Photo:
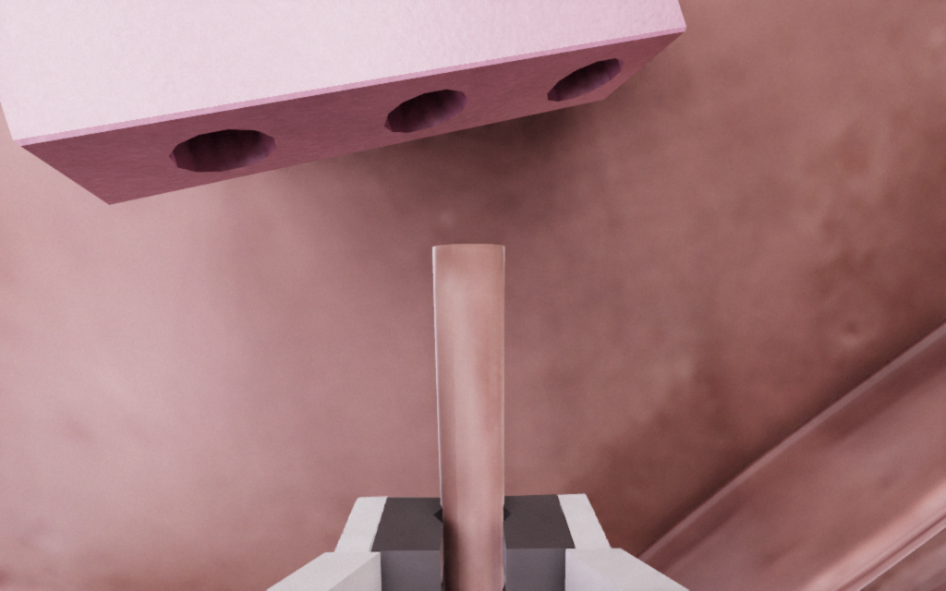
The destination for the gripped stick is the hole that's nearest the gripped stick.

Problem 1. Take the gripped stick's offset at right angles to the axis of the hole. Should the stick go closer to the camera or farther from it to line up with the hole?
Closer
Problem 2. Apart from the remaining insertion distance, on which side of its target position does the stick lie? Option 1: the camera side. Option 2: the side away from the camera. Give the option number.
2
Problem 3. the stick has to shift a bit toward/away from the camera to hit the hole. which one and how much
toward, 3.3 mm
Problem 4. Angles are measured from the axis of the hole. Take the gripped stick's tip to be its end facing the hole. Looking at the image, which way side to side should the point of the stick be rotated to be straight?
Left
